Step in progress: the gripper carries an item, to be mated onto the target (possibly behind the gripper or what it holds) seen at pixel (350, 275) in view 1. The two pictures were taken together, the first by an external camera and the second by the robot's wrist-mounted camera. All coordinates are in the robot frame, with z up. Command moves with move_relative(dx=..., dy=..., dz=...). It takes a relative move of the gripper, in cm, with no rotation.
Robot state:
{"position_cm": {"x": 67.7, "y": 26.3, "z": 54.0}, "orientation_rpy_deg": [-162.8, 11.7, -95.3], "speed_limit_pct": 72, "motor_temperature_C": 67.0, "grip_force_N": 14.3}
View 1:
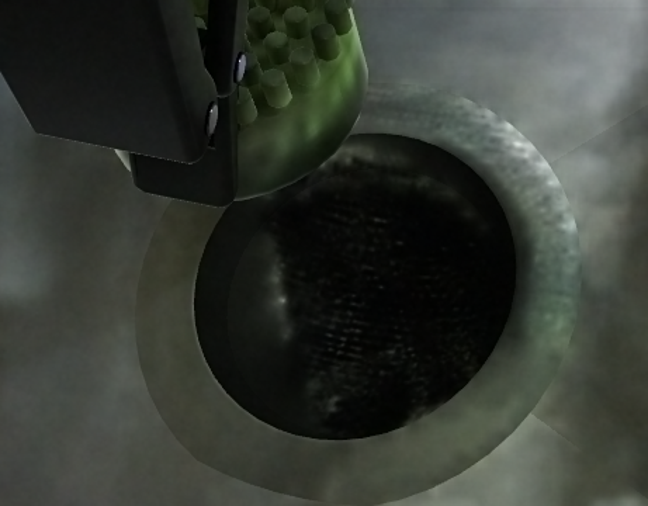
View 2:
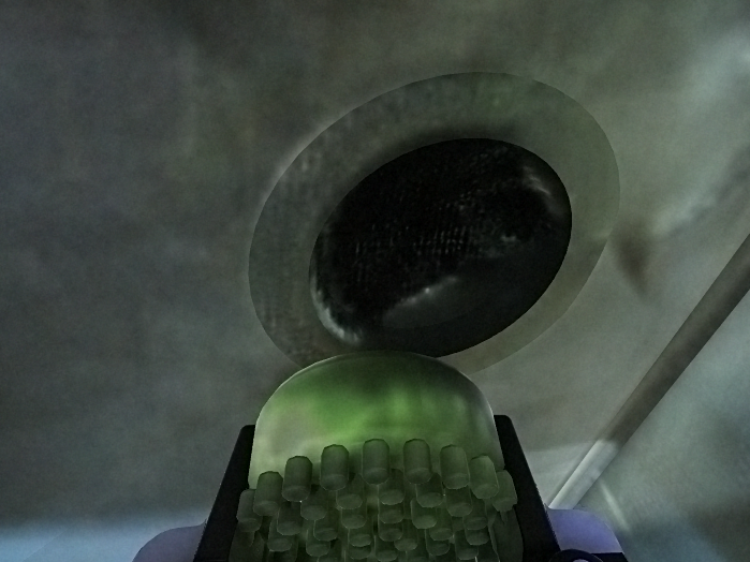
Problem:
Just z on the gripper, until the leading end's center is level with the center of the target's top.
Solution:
move_relative(dx=0.0, dy=0.0, dz=-3.1)
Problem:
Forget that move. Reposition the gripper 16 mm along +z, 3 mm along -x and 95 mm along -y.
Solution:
move_relative(dx=-0.3, dy=-9.5, dz=1.6)
